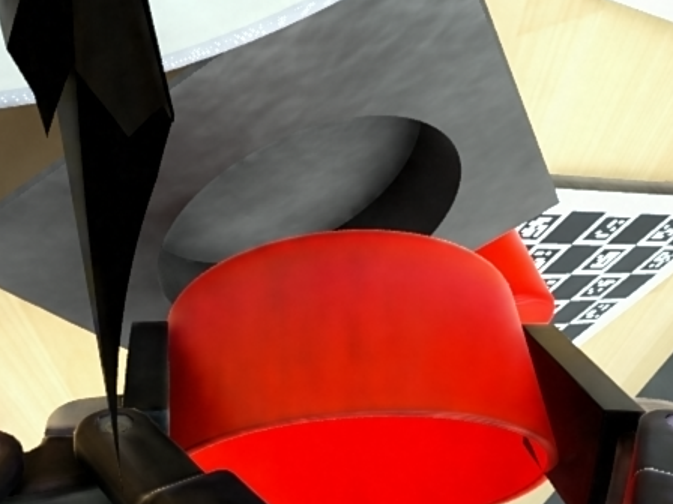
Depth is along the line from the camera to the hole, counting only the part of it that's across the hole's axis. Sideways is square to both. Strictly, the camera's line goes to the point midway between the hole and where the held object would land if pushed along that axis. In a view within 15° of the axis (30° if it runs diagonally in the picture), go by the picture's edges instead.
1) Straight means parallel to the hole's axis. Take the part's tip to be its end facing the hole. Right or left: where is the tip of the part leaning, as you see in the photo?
right
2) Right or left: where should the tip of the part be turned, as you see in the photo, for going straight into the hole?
left
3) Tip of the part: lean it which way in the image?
Left
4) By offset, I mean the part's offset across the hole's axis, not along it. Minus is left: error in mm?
-3 mm
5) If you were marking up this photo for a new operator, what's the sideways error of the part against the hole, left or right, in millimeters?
Left, 3 mm
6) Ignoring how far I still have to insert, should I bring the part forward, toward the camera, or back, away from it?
I should bring it back.
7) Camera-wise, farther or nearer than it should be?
Nearer
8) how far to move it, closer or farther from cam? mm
farther, 12 mm
